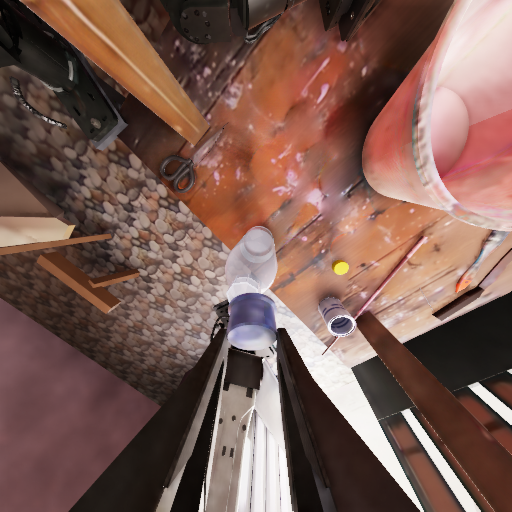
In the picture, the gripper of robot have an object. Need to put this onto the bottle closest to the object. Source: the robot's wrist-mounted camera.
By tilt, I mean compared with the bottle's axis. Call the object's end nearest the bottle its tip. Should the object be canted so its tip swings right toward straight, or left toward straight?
Right
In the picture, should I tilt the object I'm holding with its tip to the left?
No
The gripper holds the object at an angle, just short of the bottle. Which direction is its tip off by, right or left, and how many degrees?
Left, 7 degrees
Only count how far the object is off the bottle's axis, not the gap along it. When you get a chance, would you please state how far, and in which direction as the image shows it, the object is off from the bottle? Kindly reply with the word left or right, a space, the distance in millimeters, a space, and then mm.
right 9 mm
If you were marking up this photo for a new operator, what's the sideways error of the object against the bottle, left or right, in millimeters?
Right, 9 mm
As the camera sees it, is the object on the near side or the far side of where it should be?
the near side
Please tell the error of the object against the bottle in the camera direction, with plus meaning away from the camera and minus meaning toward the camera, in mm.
-3 mm
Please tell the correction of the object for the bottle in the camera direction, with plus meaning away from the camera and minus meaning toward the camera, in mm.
+3 mm
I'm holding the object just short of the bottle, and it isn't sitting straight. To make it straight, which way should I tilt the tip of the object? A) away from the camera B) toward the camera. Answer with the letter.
A
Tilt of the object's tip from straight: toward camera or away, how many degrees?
Toward, 15°
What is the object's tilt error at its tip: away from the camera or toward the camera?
The tip is off by 15° toward the camera.
